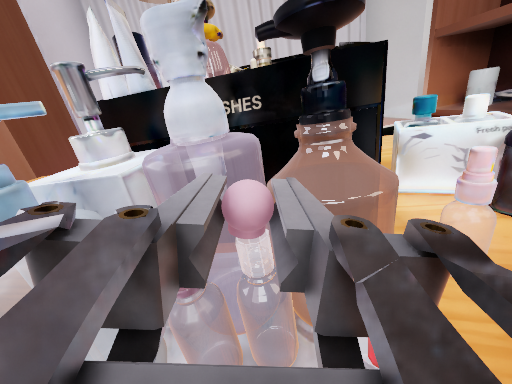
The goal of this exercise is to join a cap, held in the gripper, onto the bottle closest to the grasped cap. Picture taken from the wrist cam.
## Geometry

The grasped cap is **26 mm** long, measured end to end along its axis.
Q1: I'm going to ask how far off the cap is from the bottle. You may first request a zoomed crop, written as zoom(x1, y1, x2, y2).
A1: zoom(190, 160, 290, 260)
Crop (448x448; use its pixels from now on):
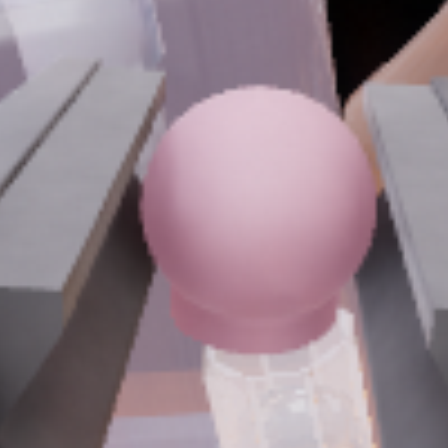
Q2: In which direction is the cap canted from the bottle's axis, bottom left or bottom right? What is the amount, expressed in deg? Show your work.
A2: Bottom at (253, 305)
20 mm back along its center line: (262, 145)
If it were straight, that would be at (219, 145)
The difference has a component of 41.8 px right
At about 9.47 px/mm, that's 41.8 / 9.47 = 4.4 mm
Its tail end leans asin(4.4 / 20) = 13° that way, so its bottom points left
Final answer: 13° left
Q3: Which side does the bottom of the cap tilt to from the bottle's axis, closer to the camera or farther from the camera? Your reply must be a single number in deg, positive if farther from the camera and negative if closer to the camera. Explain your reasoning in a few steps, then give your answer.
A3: If it were straight, the cap would be seen about 59° from end-on
It's seen about 56° from end-on
Its tail end leans 59 - 56 = 3° closer to the camera, so its bottom points farther from the camera
Final answer: 3
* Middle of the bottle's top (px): (278, 334)
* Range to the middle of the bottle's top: 11.6 cm
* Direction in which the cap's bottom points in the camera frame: [-0.06, 0.91, 0.41]
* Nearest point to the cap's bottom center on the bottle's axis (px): (271, 302)
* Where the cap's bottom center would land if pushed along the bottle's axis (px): (260, 336)
